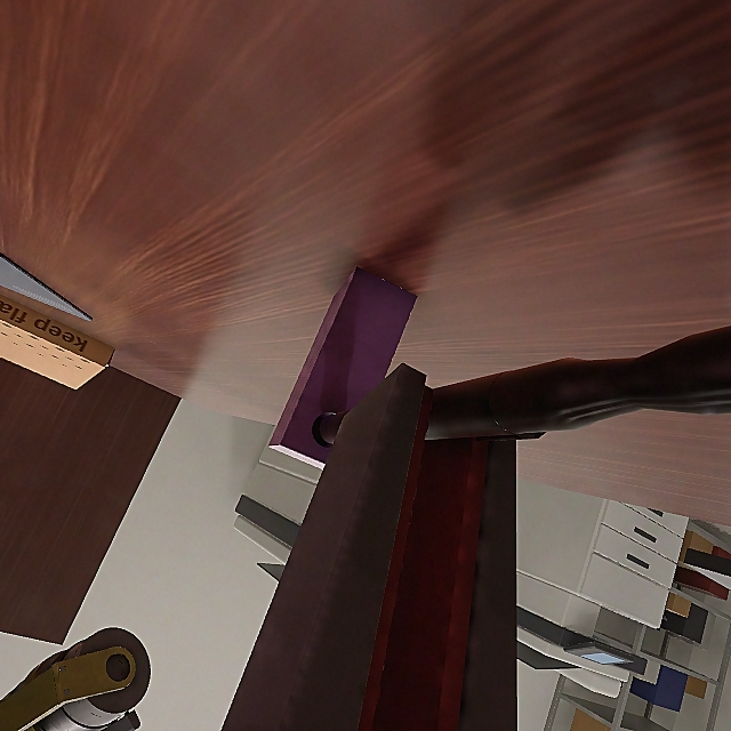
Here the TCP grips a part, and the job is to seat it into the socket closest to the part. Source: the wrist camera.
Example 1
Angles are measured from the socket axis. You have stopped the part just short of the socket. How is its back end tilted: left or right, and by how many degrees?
Right, 6°
